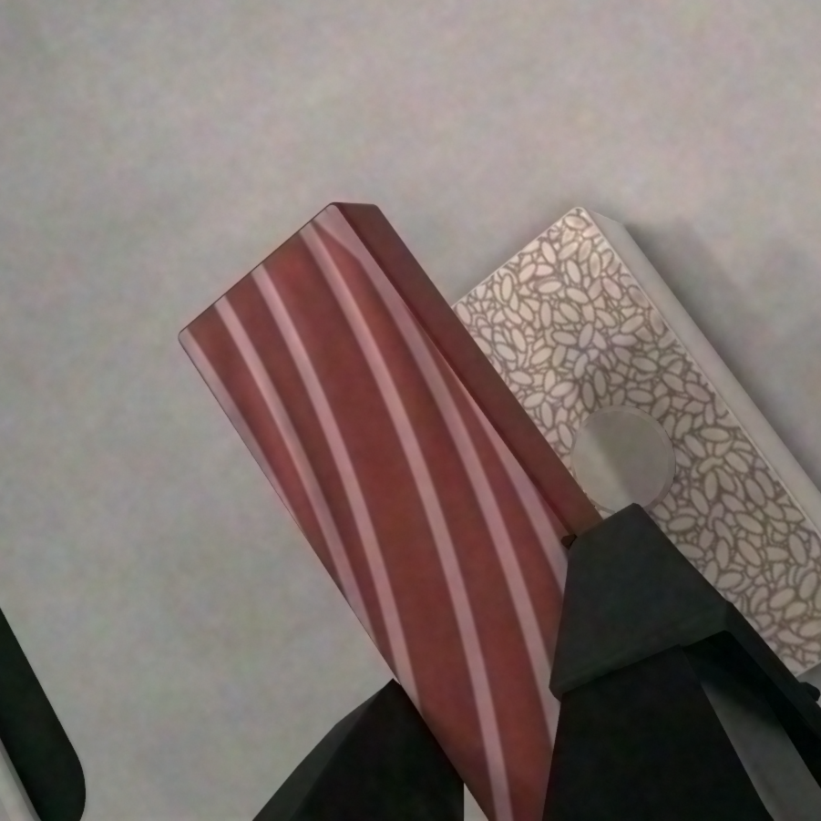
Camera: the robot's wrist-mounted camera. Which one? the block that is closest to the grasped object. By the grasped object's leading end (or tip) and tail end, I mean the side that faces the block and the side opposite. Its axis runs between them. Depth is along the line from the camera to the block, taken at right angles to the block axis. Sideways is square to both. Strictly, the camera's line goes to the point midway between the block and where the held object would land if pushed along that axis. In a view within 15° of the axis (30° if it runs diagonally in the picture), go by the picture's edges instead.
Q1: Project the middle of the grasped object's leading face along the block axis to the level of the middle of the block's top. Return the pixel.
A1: [600, 490]

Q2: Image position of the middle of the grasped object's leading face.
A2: [490, 542]

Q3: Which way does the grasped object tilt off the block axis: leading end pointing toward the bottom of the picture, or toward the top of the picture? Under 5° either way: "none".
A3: Up

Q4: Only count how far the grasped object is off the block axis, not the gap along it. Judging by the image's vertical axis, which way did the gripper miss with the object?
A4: Down

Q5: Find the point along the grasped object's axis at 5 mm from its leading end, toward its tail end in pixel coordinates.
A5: [475, 559]

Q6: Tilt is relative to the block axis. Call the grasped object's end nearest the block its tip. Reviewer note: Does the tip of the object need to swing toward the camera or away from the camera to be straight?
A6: The tip needs to swing 3° toward the camera.

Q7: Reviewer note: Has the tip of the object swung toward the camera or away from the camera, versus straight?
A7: The tip has swung 3° away from the camera.

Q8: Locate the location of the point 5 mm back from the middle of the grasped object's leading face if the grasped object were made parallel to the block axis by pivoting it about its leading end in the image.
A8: [470, 552]

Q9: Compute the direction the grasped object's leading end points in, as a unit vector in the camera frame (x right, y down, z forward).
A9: [0.32, -0.01, 0.95]

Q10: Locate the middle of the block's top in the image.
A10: [619, 461]

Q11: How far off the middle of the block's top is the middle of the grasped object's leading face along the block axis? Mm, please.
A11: 37.4 mm

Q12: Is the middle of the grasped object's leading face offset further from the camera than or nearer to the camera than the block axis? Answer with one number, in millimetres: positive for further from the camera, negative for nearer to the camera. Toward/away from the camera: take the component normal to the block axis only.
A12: +4.6
